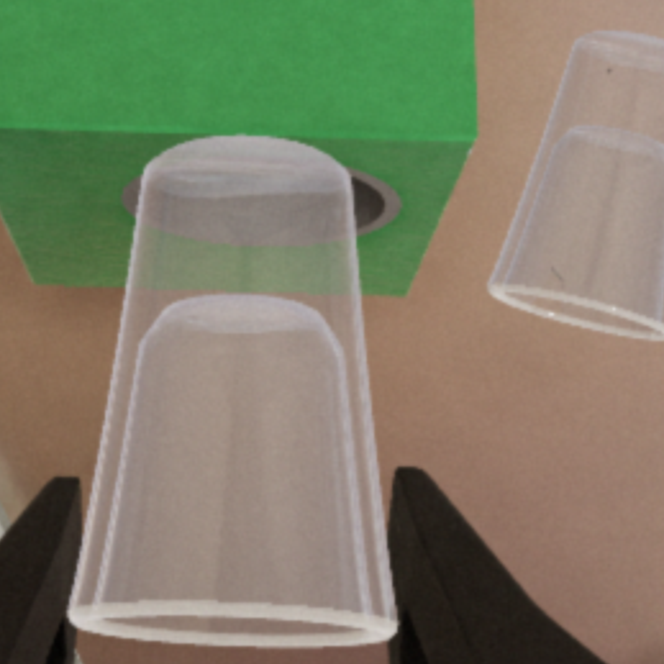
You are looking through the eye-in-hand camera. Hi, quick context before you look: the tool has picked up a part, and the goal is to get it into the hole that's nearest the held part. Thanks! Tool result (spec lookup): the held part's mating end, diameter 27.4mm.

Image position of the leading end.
(247, 175)

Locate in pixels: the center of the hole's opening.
(260, 205)

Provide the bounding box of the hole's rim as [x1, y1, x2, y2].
[138, 161, 385, 242]

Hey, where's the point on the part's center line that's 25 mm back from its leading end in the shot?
(240, 384)

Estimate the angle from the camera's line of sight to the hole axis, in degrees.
71.1

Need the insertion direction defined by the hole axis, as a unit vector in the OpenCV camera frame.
[0.03, -0.93, 0.36]

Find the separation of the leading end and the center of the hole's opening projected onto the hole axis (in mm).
2

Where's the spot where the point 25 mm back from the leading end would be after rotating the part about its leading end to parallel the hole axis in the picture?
(240, 386)

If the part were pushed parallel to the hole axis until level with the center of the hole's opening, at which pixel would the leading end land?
(247, 162)

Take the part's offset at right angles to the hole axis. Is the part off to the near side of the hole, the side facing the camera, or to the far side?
near

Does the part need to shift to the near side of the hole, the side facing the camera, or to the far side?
far

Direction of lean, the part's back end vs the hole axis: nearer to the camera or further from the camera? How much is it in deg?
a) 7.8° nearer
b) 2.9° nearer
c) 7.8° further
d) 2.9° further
b

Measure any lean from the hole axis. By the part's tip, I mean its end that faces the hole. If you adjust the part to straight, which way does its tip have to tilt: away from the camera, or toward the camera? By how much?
Toward the camera, 2.9 degrees
